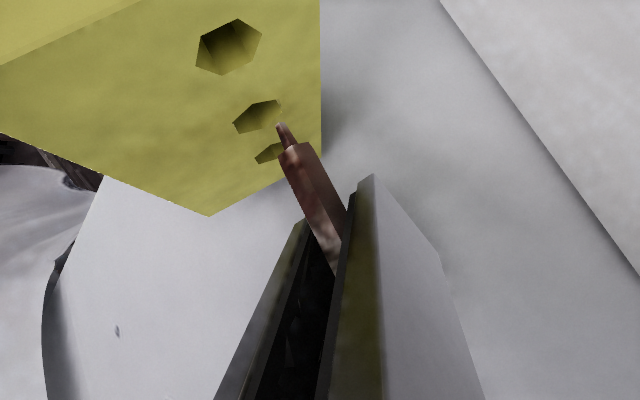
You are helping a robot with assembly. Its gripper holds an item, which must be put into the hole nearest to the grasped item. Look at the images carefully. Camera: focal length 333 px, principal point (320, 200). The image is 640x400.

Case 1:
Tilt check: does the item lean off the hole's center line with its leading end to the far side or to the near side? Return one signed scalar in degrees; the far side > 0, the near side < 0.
4.9
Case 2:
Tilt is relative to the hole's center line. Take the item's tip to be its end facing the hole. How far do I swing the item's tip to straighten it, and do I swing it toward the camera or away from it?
4.9°, toward the camera
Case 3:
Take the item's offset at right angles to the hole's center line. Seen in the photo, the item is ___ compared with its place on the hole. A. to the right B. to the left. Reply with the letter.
A
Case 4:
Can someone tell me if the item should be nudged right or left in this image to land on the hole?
It should be nudged left.
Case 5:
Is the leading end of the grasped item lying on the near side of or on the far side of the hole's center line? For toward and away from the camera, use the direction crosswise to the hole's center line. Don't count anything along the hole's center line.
far side
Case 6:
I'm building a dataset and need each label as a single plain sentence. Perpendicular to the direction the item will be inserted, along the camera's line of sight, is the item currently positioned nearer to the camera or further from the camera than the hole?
It is positioned further from the camera.
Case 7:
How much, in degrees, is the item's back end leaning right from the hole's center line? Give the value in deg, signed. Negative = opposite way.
-2.4
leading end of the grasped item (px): (279, 125)
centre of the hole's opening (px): (258, 117)
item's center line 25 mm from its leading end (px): (334, 231)
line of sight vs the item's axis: 61.0°
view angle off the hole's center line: 63.2°
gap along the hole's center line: 1.9 mm
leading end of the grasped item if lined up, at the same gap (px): (262, 125)
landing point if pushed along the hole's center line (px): (275, 117)
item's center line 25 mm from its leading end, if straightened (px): (339, 230)
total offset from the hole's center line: 4.9 mm
